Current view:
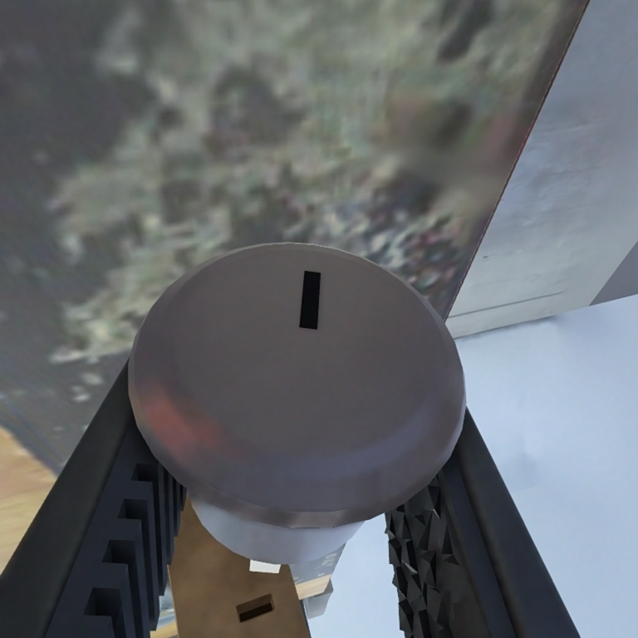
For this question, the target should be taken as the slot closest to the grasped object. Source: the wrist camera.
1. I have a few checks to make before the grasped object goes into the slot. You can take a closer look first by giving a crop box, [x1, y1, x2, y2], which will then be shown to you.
[200, 468, 370, 638]
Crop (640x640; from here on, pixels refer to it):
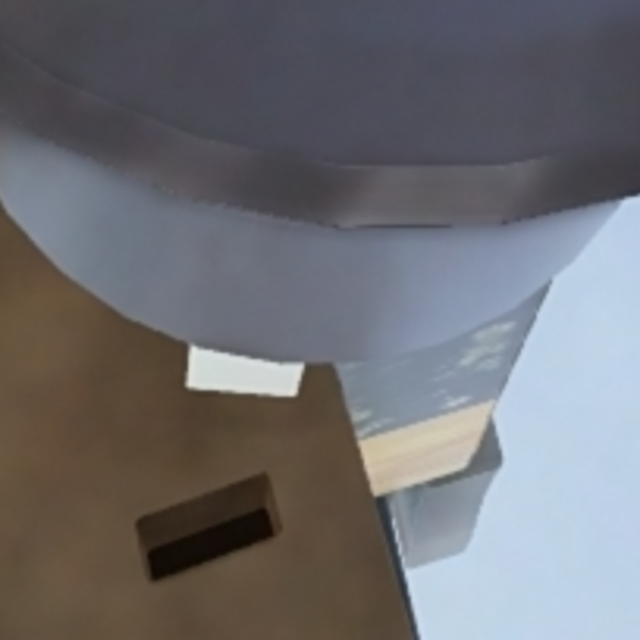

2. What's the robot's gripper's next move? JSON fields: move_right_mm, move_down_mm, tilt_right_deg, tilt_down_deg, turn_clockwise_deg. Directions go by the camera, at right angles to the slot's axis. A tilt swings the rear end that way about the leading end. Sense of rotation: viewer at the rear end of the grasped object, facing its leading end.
{"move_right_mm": -1.7, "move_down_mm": 8.2, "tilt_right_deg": -3, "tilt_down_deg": 4, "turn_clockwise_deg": -22}
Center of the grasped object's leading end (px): (242, 376)
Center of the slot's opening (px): (208, 526)
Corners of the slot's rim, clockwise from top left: (133, 520), (267, 469), (284, 532), (147, 585)
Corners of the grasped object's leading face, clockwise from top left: (190, 355), (298, 365), (295, 398), (185, 388)
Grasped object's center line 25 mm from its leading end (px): (265, 254)
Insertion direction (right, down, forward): [-0.08, 0.60, 0.80]
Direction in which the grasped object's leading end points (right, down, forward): [-0.13, 0.65, 0.75]

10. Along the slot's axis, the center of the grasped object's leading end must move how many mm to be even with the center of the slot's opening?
Hard to tell from nearly end-on: about 0 to 15 mm. A look from the side would settle it.
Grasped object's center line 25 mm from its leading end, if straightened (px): (239, 288)
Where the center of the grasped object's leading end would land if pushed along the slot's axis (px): (243, 387)
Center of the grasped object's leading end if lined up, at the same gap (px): (207, 519)
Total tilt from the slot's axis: 5°
